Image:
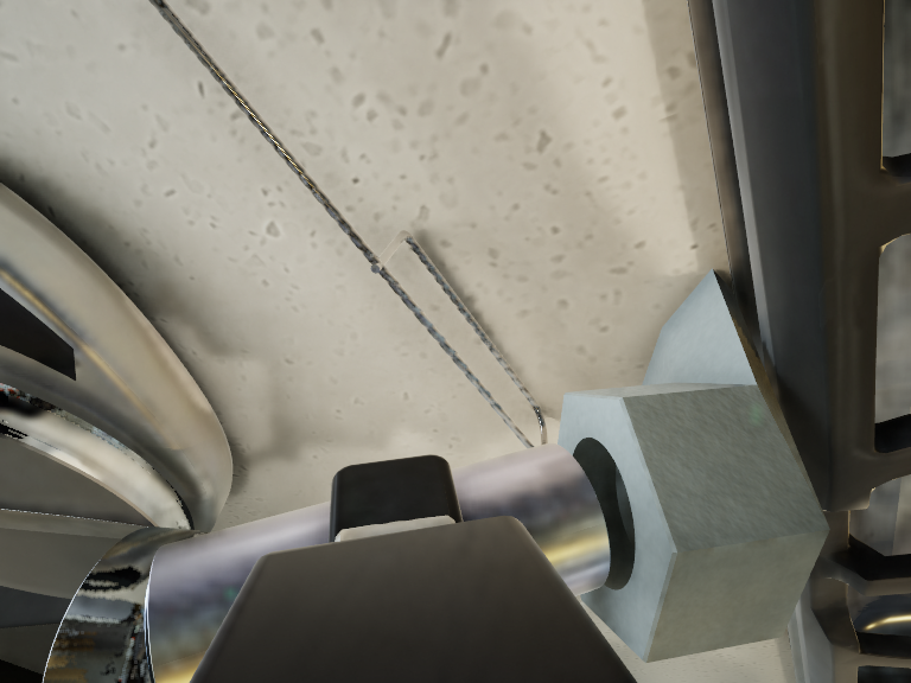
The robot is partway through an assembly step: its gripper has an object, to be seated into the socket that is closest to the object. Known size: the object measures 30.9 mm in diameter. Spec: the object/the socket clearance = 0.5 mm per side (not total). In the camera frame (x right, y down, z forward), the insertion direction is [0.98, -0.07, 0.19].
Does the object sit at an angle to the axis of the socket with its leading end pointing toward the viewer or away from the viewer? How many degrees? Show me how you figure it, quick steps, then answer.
If it were straight, the object would be seen about 70° from end-on
It's seen about 67° from end-on
Its rear end leans 70 - 67 = 3° toward the viewer, so its leading end points away from the viewer
Final answer: away, 3 degrees
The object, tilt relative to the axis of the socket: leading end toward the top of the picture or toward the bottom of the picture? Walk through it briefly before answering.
Leading end at [569, 513]
50 mm back along its center line: [337, 585]
If it were straight, that would be at [333, 544]
The difference has a component of 39.9 px toward the bottom of the picture
At about 5.48 px/mm, that's 39.9 / 5.48 = 7.3 mm
Its rear end leans asin(7.3 / 50) = 8° that way, so its leading end points toward the top of the picture
Final answer: up
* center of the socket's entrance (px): [598, 511]
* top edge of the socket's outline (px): [583, 438]
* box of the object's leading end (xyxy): [536, 442, 610, 588]
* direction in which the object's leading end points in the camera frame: [0.94, -0.18, 0.29]
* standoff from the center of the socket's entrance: 6.7 mm
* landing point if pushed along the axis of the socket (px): [598, 509]
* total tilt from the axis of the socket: 9 degrees
